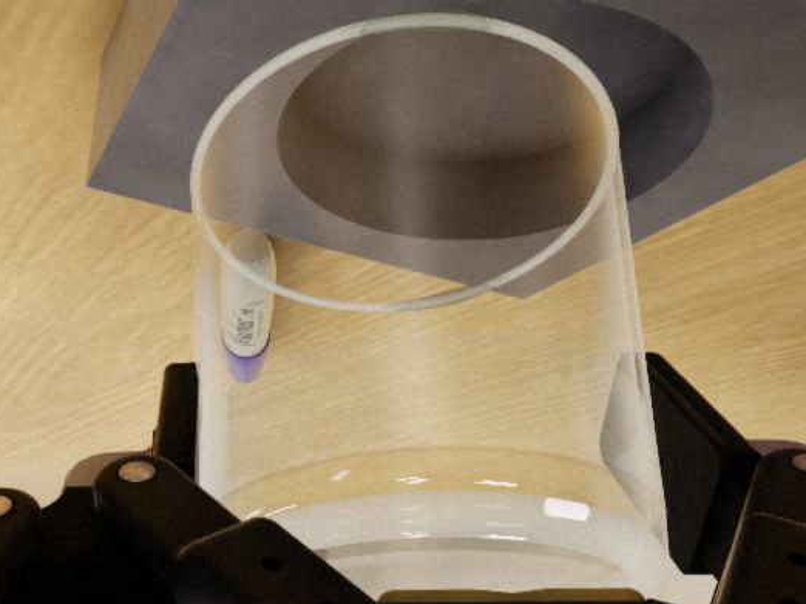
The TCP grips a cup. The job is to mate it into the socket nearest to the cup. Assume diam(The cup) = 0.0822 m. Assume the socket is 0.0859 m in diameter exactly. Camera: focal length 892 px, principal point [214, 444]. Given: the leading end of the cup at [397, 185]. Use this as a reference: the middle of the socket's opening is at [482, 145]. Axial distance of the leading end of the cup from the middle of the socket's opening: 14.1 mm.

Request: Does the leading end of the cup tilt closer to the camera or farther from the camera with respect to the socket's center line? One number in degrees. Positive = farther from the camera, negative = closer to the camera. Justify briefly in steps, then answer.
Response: If it were straight, the cup would be seen about 60° from end-on
It's seen about 49° from end-on
Its rear end leans 60 - 49 = 11° closer to the camera, so its leading end points farther from the camera
Answer: 11
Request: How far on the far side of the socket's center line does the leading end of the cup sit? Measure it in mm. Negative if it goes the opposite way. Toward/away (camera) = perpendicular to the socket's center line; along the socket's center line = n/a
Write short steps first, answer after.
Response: Leading end at [397, 185], socket at [482, 145]
Gap along the axis ≈ 14.1 mm
Pushed straight in, it lands at [399, 122]
Its miss has a component of 27.7 px closer to the camera
Scale that way ≈ 2.76 px/mm
Offset = 27.7 / 2.76 = 10.0 mm
Answer: -10.0
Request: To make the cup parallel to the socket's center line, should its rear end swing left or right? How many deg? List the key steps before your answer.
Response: Leading end at [397, 185]
50 mm back along its center line: [412, 405]
If it were straight, that would be at [388, 425]
The difference has a component of 24.8 px right
At about 5.61 px/mm, that's 24.8 / 5.61 = 4.4 mm
Its rear end leans asin(4.4 / 50) = 5° that way, so its leading end points left
Answer: left, 5°
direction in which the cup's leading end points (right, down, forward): [0.04, -0.90, 0.43]
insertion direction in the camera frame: [0.08, -0.97, 0.23]
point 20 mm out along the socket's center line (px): [482, 232]
